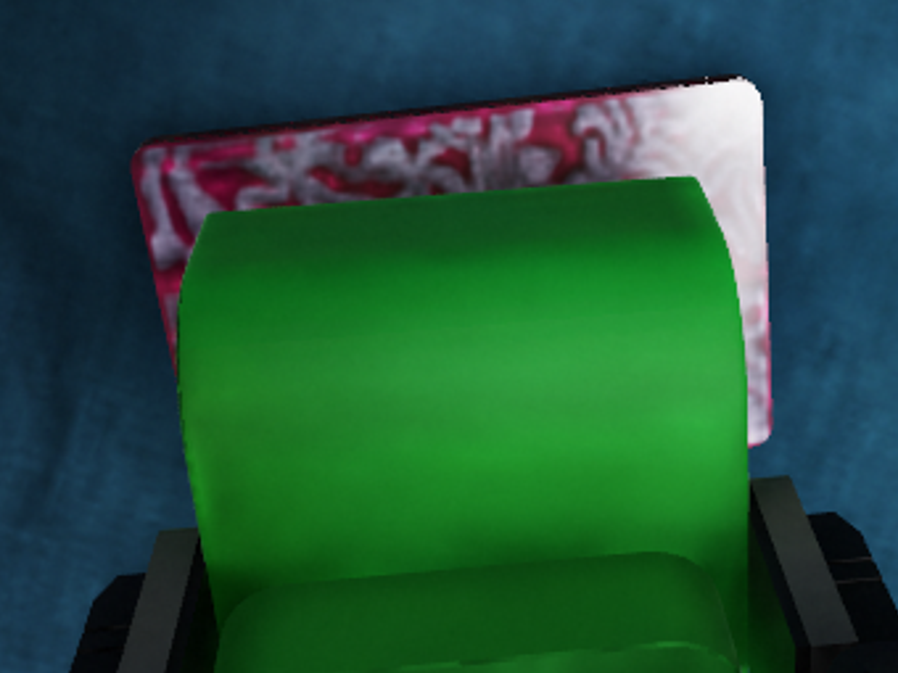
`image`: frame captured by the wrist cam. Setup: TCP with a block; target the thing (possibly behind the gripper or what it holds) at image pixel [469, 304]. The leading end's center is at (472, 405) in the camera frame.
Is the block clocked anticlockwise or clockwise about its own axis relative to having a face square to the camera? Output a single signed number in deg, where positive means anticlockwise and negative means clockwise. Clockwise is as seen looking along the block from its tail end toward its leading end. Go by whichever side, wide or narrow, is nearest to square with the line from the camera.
2.0
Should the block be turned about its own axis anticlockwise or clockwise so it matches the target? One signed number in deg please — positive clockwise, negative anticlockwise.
-1.6
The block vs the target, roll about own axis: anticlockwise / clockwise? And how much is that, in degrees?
clockwise, 1.6°
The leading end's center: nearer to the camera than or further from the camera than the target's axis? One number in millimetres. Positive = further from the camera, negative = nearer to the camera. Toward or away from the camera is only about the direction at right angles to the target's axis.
7
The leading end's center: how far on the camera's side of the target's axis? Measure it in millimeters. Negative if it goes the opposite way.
-7
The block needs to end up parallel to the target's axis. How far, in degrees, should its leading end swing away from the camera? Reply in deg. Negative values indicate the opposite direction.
0.9
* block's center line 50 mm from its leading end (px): (483, 619)
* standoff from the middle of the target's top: 19 mm
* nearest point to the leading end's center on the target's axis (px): (473, 360)
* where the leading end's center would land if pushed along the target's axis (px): (468, 346)
